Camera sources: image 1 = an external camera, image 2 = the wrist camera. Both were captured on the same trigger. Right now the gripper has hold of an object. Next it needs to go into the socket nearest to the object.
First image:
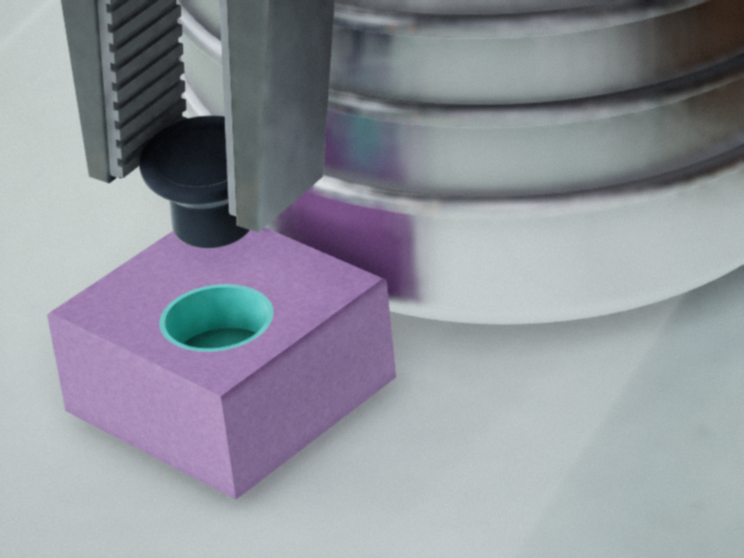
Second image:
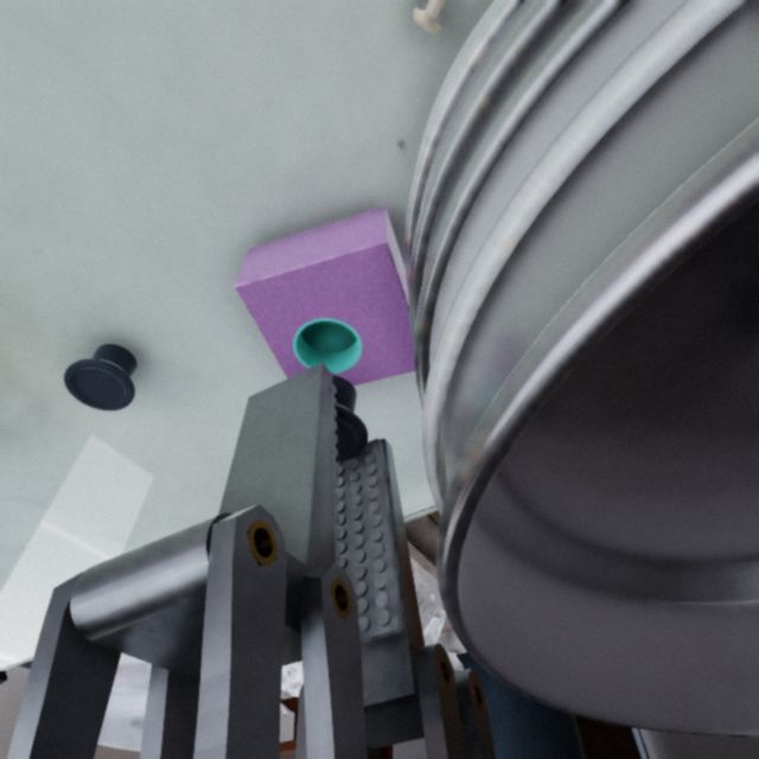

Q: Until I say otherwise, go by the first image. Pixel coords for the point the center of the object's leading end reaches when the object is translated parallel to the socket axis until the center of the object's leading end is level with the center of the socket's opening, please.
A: (226, 314)
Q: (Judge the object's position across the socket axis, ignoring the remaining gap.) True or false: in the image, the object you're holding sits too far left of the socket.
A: False
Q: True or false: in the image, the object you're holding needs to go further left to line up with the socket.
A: True
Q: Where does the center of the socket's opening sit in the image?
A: (216, 317)
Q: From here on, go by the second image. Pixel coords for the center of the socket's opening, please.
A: (327, 347)
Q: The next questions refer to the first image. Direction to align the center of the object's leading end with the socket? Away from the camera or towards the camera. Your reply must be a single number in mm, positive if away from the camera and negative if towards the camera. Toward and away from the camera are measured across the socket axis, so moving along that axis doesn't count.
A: -0.6
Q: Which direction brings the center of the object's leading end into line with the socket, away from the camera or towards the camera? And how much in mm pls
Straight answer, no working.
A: 0.6 mm towards
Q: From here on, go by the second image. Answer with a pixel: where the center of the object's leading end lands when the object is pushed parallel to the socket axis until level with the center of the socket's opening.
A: (334, 348)
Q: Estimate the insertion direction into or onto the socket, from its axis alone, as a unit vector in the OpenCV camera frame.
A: [-0.01, -0.65, 0.76]
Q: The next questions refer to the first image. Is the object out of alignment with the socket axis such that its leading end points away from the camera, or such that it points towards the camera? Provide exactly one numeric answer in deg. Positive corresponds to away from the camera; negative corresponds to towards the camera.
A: +7
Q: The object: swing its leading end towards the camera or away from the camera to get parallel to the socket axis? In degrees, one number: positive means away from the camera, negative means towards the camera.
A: -7
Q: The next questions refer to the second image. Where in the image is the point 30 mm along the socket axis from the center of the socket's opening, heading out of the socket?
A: (320, 410)
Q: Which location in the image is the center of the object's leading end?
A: (329, 392)
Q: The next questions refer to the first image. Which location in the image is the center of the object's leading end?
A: (213, 221)
